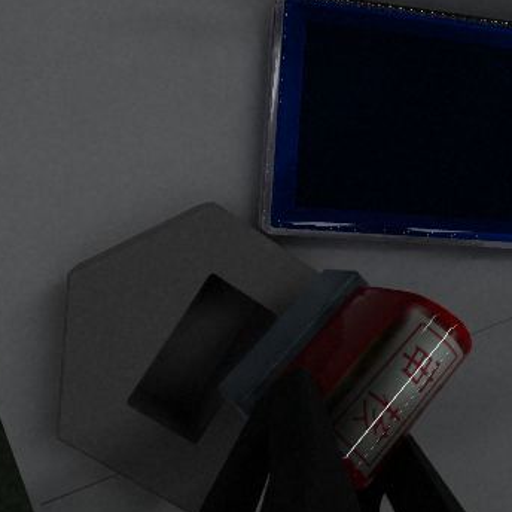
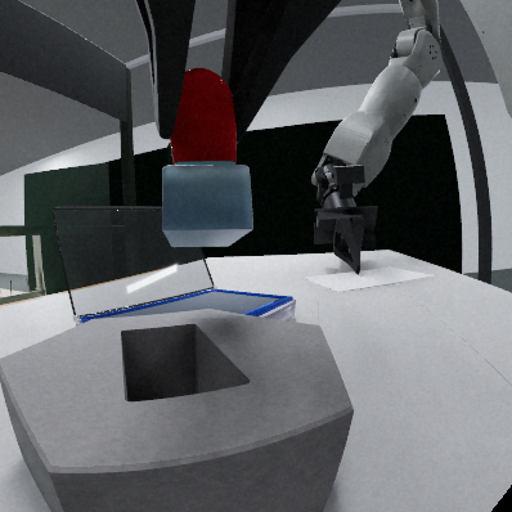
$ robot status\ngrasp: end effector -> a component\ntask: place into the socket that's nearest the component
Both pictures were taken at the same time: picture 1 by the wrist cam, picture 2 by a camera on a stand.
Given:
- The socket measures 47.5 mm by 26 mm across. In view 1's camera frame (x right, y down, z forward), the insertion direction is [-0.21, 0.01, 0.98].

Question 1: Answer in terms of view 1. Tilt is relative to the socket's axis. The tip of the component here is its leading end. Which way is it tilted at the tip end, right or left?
left
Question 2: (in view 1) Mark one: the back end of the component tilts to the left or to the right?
right
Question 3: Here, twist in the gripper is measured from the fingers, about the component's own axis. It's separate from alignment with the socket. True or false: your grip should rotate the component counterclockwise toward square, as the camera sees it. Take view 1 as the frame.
True
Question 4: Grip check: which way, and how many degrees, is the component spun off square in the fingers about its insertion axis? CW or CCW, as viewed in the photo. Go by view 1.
CW 13°
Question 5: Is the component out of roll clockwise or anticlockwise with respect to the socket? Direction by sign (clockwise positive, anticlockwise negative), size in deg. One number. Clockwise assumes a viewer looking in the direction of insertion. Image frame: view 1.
+13
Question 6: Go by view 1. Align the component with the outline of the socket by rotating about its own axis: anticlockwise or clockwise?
Anticlockwise
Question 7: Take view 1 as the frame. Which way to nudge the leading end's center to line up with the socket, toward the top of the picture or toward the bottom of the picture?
Down
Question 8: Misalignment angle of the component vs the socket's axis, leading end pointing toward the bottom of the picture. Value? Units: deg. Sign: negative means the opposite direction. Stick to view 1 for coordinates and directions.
+3
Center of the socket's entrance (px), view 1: (203, 358)
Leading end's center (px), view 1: (300, 355)
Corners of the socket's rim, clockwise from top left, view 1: (211, 271), (278, 315), (196, 445), (125, 403)
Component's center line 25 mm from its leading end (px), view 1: (341, 371)
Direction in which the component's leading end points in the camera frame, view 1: [-0.33, 0.07, 0.94]
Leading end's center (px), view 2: (203, 240)
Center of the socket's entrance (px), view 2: (170, 352)
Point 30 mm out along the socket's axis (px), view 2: (164, 241)
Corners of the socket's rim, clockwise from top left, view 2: (120, 330), (195, 323), (252, 382), (125, 402)
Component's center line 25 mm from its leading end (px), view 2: (201, 167)
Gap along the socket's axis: 29.2 mm
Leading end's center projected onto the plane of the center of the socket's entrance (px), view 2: (207, 326)
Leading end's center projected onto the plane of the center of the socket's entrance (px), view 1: (276, 335)
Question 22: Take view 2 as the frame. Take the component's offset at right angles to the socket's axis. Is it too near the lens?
No
